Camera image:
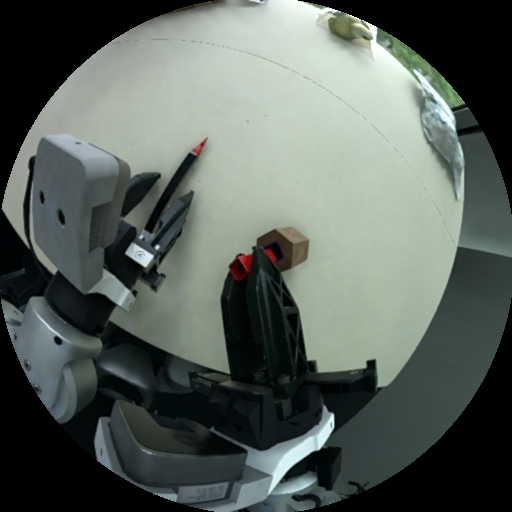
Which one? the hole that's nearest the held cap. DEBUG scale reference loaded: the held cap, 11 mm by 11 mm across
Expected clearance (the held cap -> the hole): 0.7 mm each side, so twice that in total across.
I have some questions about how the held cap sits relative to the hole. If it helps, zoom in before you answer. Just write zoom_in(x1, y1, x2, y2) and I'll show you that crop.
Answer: zoom_in(210, 210, 310, 310)
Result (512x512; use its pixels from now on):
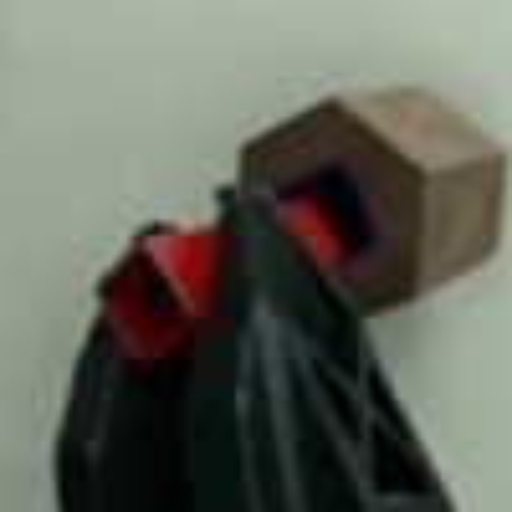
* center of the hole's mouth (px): [323, 219]
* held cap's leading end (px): [302, 245]
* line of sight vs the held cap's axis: 32°
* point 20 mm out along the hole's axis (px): [247, 242]
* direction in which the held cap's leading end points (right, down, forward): [0.55, -0.17, 0.81]
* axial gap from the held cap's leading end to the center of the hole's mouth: 7.2 mm
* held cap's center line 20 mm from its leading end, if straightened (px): [218, 273]
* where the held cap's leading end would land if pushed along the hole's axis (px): [327, 237]
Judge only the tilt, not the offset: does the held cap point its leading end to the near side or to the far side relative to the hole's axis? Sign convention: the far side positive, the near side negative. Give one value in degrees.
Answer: 0
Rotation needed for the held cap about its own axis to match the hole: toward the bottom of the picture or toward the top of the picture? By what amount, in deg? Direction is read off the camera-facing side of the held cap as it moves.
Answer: 11° down
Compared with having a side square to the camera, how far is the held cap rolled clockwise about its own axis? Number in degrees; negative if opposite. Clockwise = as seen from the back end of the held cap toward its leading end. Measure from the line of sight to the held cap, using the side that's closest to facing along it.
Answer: -14
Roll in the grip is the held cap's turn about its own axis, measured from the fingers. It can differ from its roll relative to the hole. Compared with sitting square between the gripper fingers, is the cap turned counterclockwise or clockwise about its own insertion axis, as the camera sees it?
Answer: Counterclockwise
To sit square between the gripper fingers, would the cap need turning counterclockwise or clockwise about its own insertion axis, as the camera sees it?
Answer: Clockwise
